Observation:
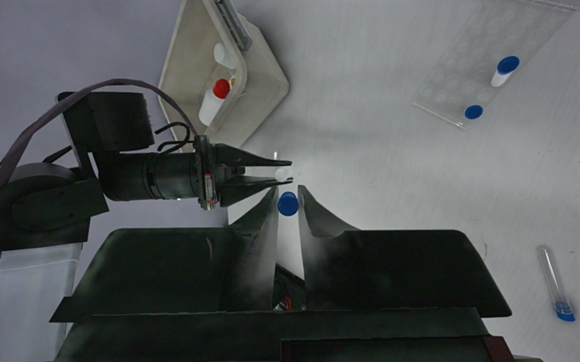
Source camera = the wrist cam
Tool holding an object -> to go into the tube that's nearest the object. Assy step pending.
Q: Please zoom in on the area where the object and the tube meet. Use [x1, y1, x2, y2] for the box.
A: [230, 150, 330, 250]
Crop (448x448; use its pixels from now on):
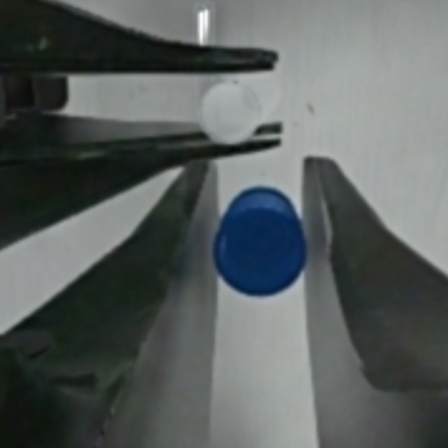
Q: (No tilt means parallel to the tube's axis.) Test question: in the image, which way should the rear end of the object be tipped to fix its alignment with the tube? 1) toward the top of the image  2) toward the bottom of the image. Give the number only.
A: 1
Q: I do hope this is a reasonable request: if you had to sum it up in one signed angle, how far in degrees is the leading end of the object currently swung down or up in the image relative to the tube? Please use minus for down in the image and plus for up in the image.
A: +5.7°
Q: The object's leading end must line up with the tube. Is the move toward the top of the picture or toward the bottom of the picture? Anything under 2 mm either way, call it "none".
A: up
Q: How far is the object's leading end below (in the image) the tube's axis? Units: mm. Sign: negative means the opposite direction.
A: 13.7
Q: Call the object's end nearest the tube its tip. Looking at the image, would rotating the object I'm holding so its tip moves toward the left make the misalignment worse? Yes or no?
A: Yes
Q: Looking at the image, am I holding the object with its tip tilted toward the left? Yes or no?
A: Yes
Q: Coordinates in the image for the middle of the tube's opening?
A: (229, 112)
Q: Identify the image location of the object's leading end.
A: (261, 218)
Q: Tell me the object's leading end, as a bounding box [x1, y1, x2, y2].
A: [226, 183, 297, 251]
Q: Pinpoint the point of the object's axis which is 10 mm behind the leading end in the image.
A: (260, 237)
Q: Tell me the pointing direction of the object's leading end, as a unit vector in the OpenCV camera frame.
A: [0.01, -0.20, 0.98]
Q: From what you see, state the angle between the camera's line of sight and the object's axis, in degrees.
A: 16.5
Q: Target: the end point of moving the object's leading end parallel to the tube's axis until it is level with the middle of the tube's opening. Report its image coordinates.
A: (276, 183)
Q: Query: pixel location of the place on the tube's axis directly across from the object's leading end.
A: (202, 129)
